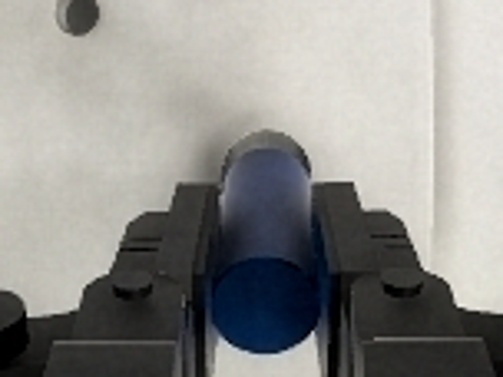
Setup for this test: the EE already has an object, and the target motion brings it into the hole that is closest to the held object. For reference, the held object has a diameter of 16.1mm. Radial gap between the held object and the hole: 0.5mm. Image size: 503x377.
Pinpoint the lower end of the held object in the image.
(266, 186)
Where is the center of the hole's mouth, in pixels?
(266, 174)
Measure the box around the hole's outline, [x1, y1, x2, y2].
[222, 131, 310, 217]
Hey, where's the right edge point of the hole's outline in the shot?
(310, 174)
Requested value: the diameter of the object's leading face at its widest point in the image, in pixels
85 px
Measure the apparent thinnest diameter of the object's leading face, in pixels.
78 px
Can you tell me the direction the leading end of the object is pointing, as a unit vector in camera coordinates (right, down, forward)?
[0.02, -0.21, 0.98]
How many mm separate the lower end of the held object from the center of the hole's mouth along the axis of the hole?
Unclear when looking along the axis: probably 0 to 19 mm. A side view would settle it.
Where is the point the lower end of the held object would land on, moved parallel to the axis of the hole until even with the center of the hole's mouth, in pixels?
(267, 183)
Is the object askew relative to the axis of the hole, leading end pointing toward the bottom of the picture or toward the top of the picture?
up
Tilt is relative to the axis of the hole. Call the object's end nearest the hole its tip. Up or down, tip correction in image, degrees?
Down 14°
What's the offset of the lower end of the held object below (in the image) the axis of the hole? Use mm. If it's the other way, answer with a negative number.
2
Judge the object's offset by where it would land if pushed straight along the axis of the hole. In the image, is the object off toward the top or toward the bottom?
Bottom
